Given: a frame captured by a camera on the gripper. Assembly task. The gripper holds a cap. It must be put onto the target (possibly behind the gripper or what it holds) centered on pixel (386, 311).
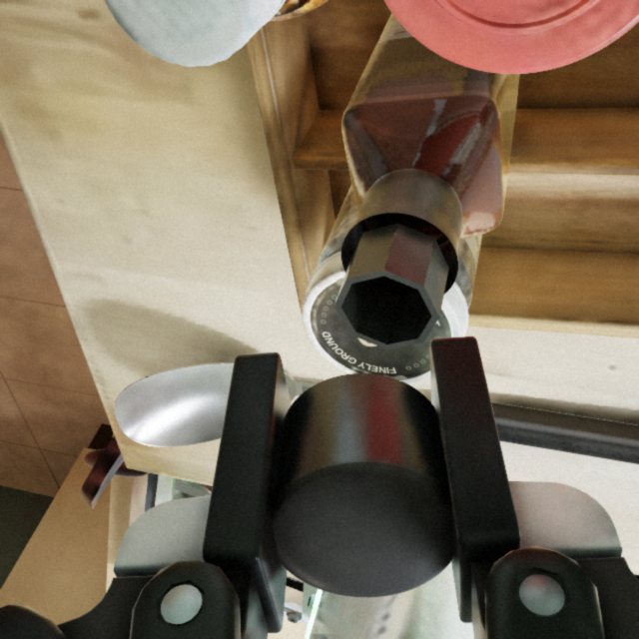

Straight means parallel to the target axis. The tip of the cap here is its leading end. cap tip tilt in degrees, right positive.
-10
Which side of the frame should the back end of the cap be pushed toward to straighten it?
Left
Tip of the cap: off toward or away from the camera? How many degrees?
Away, 13°
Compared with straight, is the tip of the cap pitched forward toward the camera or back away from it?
The tip is pitched back away from the camera.
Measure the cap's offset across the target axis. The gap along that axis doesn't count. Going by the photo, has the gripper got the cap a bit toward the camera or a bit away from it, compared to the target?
A bit toward the camera, 6 mm.
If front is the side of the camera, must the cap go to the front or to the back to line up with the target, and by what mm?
To the back, 6 mm.
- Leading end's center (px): (362, 438)
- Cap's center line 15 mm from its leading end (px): (362, 509)
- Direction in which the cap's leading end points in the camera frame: [0.04, -0.53, 0.85]
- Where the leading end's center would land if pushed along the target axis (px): (400, 291)
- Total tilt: 17°
